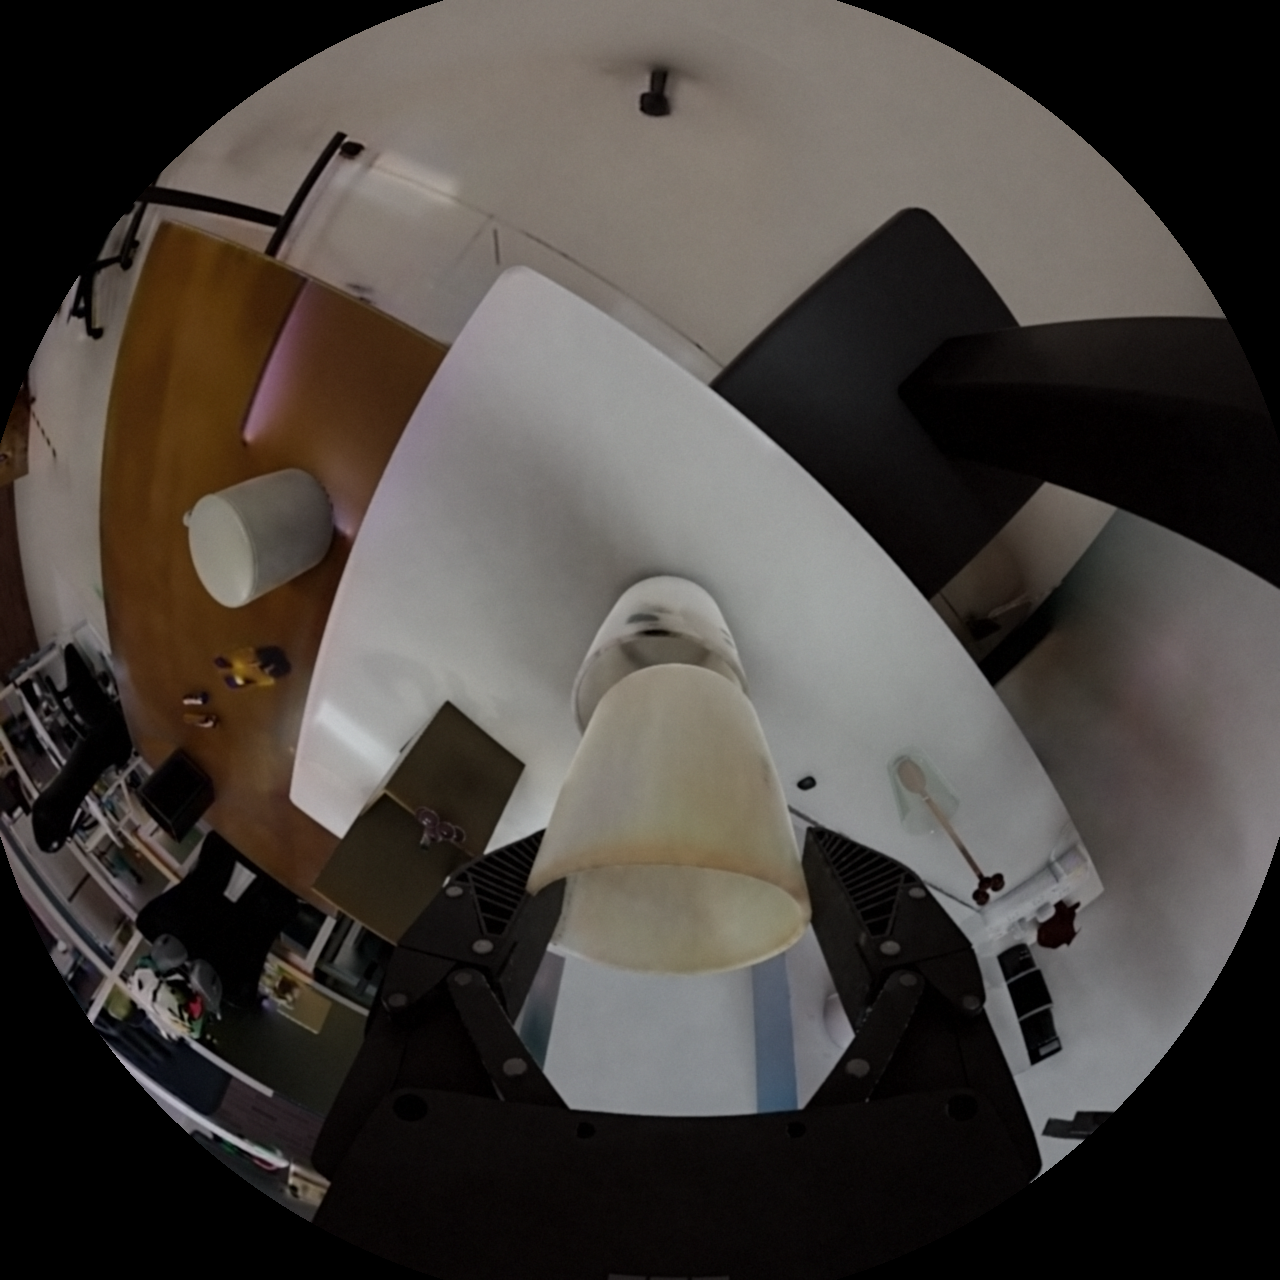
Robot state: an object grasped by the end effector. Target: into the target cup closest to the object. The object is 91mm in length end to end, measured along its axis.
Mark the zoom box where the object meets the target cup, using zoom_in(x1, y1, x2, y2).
zoom_in(400, 460, 950, 1010)
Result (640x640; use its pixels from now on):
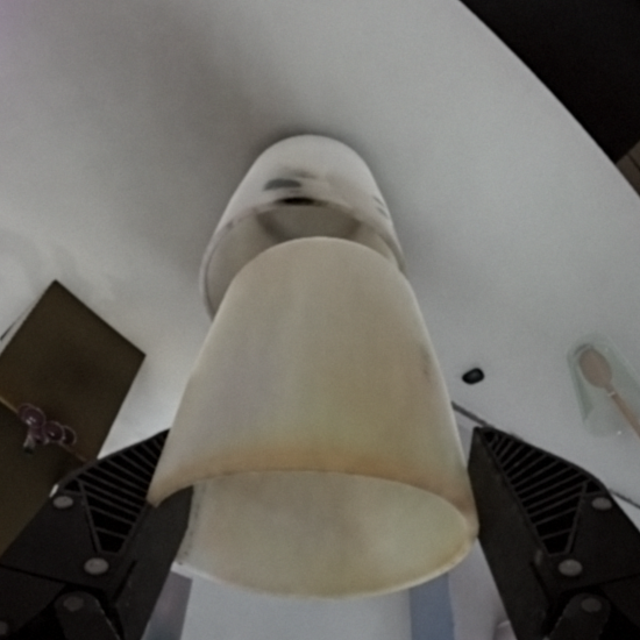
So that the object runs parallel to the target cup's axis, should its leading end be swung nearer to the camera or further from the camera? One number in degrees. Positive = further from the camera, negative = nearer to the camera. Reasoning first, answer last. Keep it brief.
If it were straight, the object would be seen about 38° from end-on
It's seen about 41° from end-on
Its rear end leans 41 - 38 = 3° further from the camera, so its leading end points nearer to the camera
=> 3
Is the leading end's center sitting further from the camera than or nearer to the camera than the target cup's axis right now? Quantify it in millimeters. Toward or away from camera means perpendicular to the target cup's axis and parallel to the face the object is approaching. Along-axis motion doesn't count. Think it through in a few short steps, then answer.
Leading end at [320, 311], target cup at [303, 294]
Gap along the axis ≈ 14.9 mm
Pushed straight in, it lands at [321, 287]
Its miss has a component of 8.5 px nearer to the camera
Scale that way ≈ 2.11 px/mm
Offset = 8.5 / 2.11 = 4.0 mm
=> nearer, 4.0 mm
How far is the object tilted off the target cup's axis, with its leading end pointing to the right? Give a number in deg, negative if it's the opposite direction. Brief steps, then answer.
Leading end at [320, 311]
50 mm back along its center line: [315, 423]
If it were straight, that would be at [316, 418]
The difference has a component of 0.8 px to the left
At about 3.49 px/mm, that's 0.8 / 3.49 = 0.2 mm
Its rear end leans asin(0.2 / 50) = 0° that way
=> 0
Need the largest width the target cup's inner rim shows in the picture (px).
197 px
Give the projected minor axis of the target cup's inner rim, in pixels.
159 px
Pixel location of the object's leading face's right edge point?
[410, 314]
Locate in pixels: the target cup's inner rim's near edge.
[306, 205]
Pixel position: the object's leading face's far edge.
[316, 372]
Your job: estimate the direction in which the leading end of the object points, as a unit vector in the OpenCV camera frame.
[0.09, -0.50, 0.86]
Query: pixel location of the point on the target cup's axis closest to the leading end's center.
[301, 319]
